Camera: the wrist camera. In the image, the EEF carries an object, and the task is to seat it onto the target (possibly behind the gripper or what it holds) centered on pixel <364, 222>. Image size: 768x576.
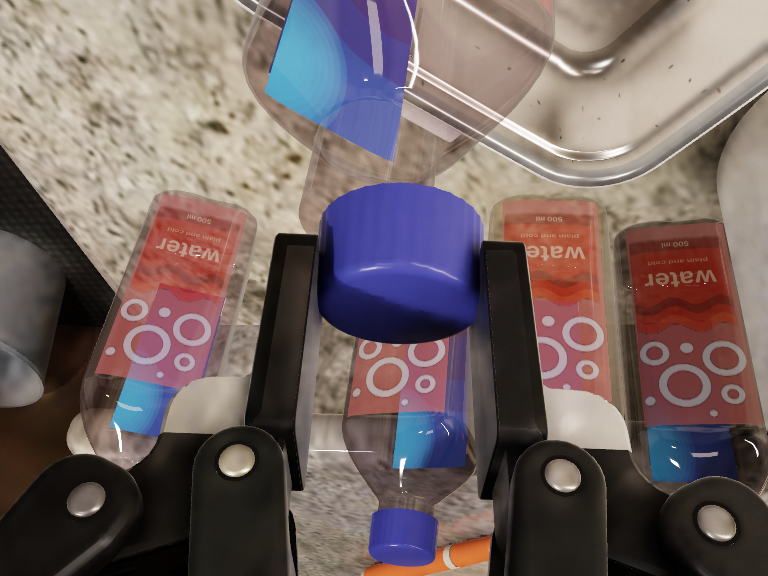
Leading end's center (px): (401, 232)
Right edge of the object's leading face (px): (482, 239)
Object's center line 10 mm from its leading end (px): (399, 278)
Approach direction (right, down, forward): [0.11, -0.81, 0.58]
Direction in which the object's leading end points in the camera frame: [0.04, -0.87, 0.49]
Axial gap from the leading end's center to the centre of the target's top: 3 mm
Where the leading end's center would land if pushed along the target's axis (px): (402, 220)
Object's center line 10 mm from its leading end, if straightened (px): (395, 275)

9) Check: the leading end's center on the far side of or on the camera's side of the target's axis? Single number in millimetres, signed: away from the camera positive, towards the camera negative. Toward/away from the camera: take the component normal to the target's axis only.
-2

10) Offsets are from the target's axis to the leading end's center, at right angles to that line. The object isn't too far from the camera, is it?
No, it isn't.

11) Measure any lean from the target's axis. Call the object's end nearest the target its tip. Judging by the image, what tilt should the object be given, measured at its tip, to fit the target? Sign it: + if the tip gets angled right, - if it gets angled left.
4.4°

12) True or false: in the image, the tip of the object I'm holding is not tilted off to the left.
False

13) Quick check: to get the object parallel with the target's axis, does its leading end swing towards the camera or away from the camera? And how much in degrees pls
6.0 degrees away

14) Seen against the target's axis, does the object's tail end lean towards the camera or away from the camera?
Away
